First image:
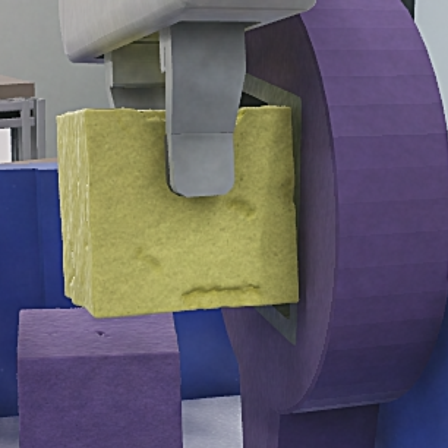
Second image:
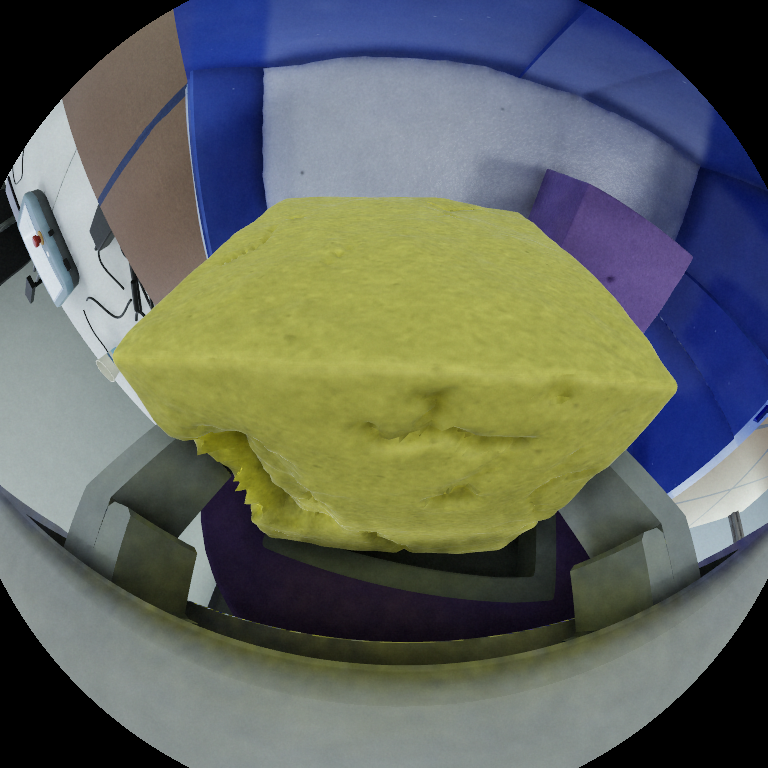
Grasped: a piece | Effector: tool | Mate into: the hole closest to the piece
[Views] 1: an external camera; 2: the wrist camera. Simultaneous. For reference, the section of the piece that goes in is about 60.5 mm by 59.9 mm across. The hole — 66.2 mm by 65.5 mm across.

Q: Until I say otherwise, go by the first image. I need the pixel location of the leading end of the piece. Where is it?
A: (268, 201)

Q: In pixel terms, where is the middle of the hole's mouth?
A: (260, 199)

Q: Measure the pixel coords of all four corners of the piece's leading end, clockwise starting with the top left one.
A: (238, 110), (294, 104), (301, 304), (245, 284)

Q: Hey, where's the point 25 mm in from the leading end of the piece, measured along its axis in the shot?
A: (192, 205)

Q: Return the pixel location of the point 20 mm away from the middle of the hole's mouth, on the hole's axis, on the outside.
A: (201, 202)

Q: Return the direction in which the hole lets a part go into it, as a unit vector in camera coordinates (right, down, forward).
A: [0.93, -0.07, 0.37]

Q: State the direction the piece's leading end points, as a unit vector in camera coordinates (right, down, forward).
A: [0.93, -0.07, 0.36]

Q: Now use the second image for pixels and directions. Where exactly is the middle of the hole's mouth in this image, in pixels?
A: (433, 456)

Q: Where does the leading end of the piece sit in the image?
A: (389, 452)

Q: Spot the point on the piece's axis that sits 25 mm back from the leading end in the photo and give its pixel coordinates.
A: (394, 395)

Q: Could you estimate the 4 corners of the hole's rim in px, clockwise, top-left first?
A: (359, 364), (527, 395), (534, 579), (289, 533)

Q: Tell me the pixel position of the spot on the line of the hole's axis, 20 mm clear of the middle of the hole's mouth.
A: (446, 415)

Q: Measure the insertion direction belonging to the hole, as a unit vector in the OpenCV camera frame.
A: [-0.02, 0.69, 0.72]

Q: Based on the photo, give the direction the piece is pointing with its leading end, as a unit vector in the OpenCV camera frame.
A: [-0.02, 0.69, 0.72]

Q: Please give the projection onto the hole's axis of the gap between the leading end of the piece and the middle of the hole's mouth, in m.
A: 0.001

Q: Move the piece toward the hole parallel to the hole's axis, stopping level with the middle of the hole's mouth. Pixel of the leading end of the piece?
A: (389, 454)

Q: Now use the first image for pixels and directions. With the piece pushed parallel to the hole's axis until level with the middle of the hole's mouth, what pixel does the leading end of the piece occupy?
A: (272, 201)

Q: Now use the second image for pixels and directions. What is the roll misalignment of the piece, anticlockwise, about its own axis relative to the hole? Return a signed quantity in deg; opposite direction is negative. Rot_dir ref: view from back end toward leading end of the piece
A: 10

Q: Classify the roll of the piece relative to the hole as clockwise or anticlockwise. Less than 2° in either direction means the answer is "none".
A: Anticlockwise

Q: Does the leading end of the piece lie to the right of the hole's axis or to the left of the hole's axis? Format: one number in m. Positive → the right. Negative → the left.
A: -0.013

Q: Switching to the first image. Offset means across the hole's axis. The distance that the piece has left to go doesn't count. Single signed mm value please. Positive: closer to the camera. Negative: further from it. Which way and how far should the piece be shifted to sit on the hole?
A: -13
